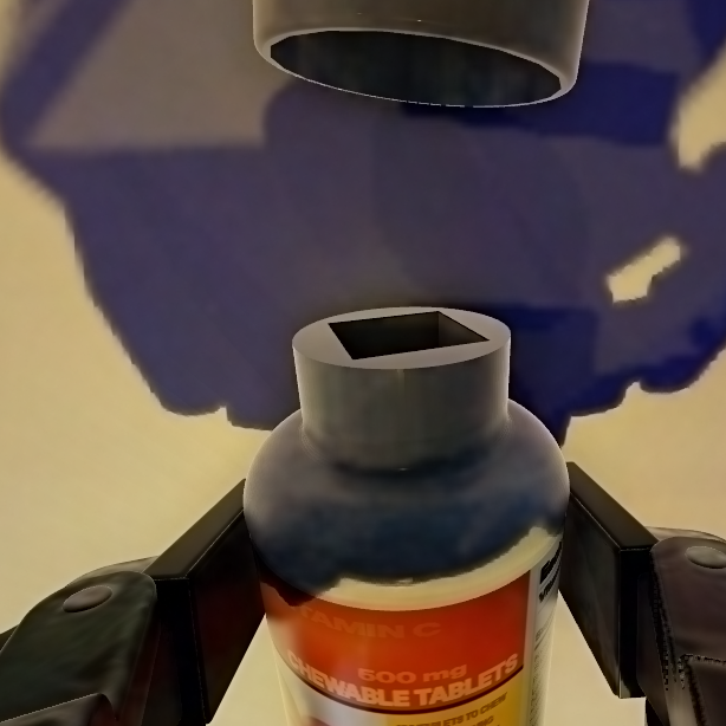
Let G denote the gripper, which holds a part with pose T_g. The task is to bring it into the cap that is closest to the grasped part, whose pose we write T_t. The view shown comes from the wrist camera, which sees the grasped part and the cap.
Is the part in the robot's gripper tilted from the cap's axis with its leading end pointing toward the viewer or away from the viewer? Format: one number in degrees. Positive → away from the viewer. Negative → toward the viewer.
1

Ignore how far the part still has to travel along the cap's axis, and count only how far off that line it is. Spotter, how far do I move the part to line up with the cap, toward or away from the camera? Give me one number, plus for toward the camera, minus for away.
+2.2 mm

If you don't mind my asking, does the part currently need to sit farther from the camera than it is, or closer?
closer

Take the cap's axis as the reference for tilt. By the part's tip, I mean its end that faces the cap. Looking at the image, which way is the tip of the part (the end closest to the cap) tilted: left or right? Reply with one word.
left
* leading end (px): (402, 331)
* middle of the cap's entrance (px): (418, 77)

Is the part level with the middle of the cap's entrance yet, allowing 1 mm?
no
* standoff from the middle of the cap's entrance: 35.2 mm
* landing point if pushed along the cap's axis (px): (420, 81)
